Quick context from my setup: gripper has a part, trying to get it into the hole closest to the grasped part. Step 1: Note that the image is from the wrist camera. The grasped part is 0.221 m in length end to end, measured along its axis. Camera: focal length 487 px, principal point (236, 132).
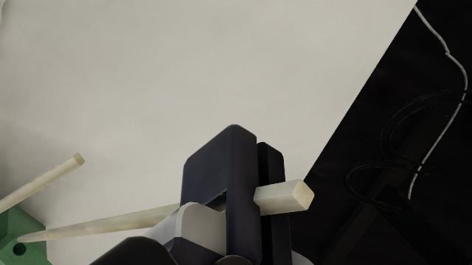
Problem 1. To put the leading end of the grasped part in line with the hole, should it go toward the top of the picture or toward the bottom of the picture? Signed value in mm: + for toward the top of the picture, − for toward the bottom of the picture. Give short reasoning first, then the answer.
Leading end at (18, 239), hole at (19, 249)
Gap along the axis ≈ 0.2 mm
Pushed straight in, it lands at (18, 239)
Its miss has a component of 9.7 px toward the top of the picture
Scale that way ≈ 1.85 px/mm
Offset = 9.7 / 1.85 = 5.2 mm
=> -5.2
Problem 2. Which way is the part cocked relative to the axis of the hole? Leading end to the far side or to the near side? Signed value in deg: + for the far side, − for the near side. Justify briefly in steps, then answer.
If it were straight, the part would be seen about 15° from end-on
It's seen about 14° from end-on
Its tail end leans 15 - 14 = 1° to the near side, so its leading end points to the far side
=> 1
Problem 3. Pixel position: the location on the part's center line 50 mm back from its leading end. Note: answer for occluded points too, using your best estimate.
(46, 235)
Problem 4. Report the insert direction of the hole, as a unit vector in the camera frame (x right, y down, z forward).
[-0.62, 0.22, 0.75]
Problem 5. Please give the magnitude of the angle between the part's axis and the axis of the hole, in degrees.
1°
